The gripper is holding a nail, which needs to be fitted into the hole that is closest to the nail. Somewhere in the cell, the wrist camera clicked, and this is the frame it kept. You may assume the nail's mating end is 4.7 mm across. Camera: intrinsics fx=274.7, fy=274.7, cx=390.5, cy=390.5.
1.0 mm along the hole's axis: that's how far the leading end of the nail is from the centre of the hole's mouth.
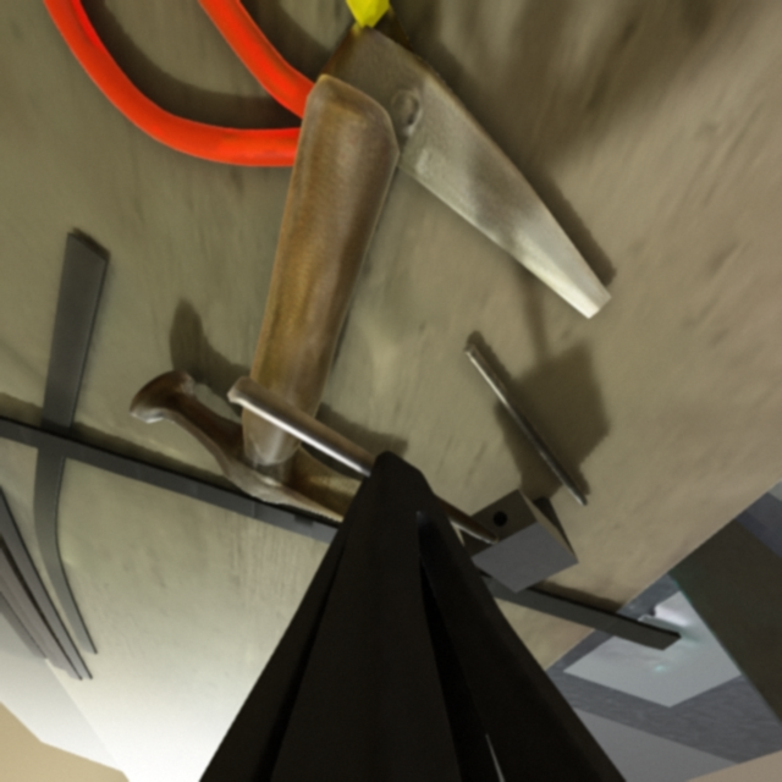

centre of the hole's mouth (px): (500, 518)
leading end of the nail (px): (493, 538)
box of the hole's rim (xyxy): [492, 511, 507, 526]
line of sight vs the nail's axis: 29°
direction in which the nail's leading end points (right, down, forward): [0.66, 0.55, 0.50]
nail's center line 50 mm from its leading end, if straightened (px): (401, 464)
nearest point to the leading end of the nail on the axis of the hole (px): (498, 517)
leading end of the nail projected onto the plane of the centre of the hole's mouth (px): (495, 539)
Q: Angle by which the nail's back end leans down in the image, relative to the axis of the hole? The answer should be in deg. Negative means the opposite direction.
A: 4
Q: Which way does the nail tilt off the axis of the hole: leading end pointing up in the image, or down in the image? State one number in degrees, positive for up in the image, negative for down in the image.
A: 4
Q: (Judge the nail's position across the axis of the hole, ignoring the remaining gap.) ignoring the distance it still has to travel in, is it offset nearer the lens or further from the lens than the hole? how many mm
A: nearer the lens, 3.1 mm
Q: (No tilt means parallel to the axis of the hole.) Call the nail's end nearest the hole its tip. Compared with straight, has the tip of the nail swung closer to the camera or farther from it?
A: farther
